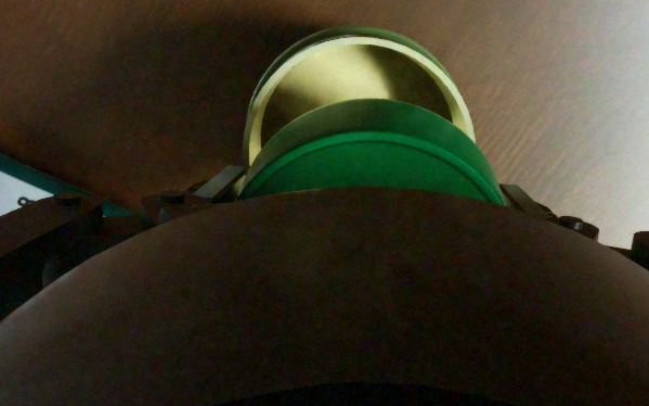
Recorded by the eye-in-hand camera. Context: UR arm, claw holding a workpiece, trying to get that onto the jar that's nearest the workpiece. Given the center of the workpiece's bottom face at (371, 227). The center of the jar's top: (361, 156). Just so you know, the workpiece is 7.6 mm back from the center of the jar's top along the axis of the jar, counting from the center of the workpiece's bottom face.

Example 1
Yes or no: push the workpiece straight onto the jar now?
No. Swing the workpiece's rear end 4° right and 9° toward the top of the picture, pivoting on its leading end. Move the workpiece 2.3 mm left and 17.0 mm toward the top of the picture. Then push it straight on.
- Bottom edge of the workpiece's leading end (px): (373, 335)
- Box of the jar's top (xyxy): [243, 38, 473, 264]
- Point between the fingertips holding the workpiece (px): (372, 209)
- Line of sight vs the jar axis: 12°
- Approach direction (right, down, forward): [-0.09, -0.24, 0.97]
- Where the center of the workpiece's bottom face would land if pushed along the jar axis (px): (370, 218)
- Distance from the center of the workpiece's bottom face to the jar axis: 17.2 mm
